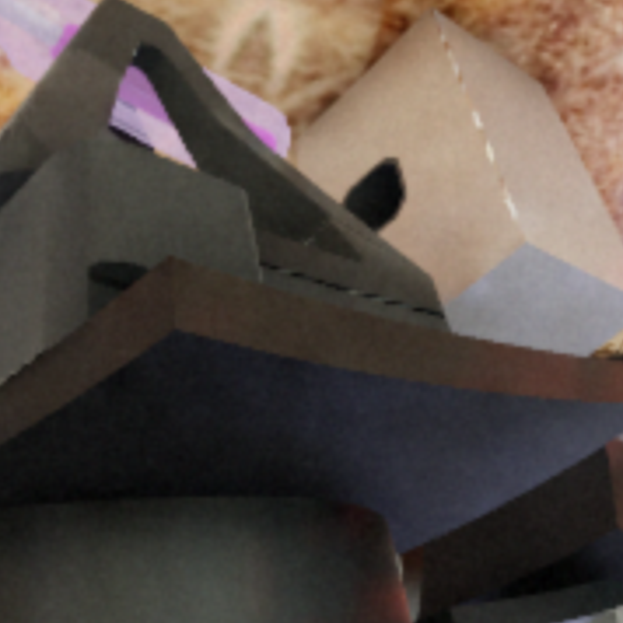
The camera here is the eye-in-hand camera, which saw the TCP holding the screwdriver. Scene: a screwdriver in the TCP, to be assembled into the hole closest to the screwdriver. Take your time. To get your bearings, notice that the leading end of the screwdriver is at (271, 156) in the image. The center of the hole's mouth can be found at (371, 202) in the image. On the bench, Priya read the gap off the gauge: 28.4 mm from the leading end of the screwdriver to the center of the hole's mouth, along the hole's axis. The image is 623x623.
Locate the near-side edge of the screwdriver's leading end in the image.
(287, 165)
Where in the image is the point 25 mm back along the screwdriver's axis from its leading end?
(172, 103)
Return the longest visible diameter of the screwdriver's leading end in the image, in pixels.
73
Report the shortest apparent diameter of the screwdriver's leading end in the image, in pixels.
34
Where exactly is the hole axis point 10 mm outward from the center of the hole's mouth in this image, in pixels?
(338, 184)
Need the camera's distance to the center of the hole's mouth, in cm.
19.2 cm
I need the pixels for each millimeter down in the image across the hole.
4.5
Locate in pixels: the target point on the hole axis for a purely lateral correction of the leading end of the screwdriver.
(273, 148)
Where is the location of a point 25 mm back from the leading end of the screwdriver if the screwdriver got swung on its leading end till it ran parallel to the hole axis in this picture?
(173, 99)
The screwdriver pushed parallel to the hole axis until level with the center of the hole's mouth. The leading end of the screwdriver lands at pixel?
(370, 210)
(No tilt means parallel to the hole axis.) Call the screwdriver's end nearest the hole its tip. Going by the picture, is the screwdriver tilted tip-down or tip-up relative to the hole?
tip-up
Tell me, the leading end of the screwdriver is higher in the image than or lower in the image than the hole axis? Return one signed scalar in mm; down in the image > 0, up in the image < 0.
+1.7
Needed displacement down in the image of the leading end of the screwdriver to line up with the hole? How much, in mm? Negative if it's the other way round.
-1.7
